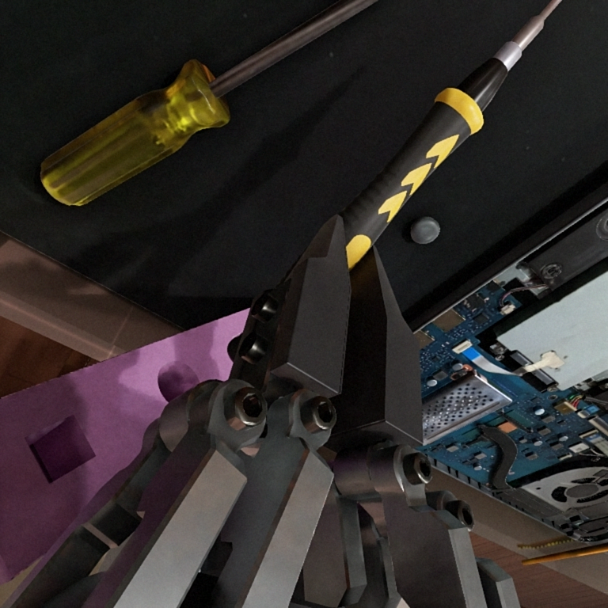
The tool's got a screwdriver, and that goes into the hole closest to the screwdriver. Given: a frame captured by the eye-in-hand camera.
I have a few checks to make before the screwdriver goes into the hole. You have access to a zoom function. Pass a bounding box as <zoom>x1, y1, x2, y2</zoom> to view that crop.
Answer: <zoom>100, 320, 280, 500</zoom>
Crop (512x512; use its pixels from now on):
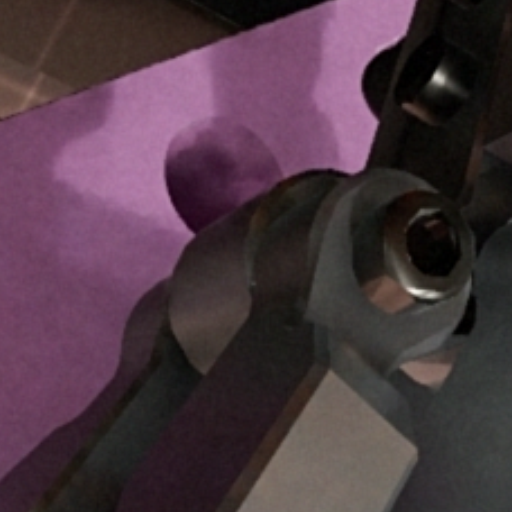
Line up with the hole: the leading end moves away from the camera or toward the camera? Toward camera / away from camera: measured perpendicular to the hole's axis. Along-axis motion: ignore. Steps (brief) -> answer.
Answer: Leading end at (397, 116), hole at (228, 182)
Gap along the axis ≈ 27.2 mm
Pushed straight in, it lands at (248, 206)
Its miss has a component of 4.4 px away from the camera
Scale that way ≈ 6.19 px/mm
Offset = 4.4 / 6.19 = 0.7 mm
=> Toward
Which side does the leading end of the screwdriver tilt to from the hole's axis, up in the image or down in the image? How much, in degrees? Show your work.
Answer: Leading end at (397, 116)
10 mm back along its center line: (451, 54)
If it were straight, that would be at (459, 78)
The difference has a component of 24.3 px up in the image
At about 8.95 px/mm, that's 24.3 / 8.95 = 2.7 mm
Its back end leans asin(2.7 / 10) = 16° that way, so its leading end points down in the image
=> Down, 16°
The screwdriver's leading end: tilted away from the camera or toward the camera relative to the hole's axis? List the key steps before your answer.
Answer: If it were straight, the screwdriver would be seen about 52° from end-on
It's seen about 65° from end-on
Its back end leans 65 - 52 = 13° away from the camera, so its leading end points toward the camera
=> Toward
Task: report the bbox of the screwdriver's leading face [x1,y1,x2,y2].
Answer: [353, 78, 438, 155]
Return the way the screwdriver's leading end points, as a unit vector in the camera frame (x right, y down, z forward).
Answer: [-0.65, 0.73, 0.23]
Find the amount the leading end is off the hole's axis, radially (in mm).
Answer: 3.9 mm
